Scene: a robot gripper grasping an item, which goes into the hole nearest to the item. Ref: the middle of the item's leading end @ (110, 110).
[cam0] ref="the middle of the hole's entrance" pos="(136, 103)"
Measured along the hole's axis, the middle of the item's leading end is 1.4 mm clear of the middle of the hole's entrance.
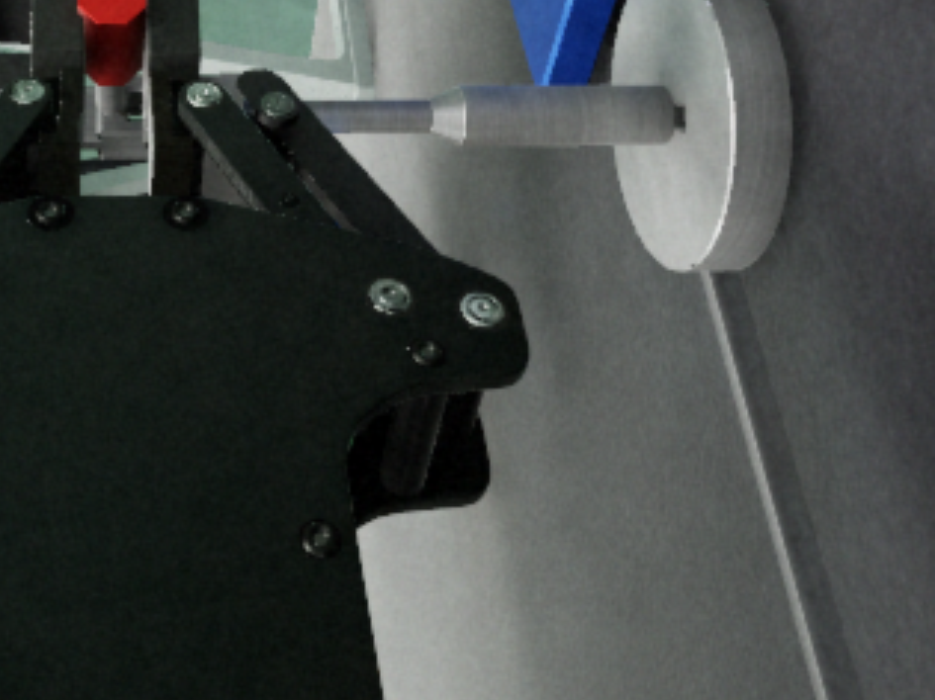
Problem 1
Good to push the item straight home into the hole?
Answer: No. Move the item 4.6 mm to the right and 1.9 mm away from the viewer. Then push it straight in.
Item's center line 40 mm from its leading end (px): (112, 5)
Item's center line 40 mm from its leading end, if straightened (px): (108, 5)
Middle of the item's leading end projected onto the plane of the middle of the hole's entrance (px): (110, 113)
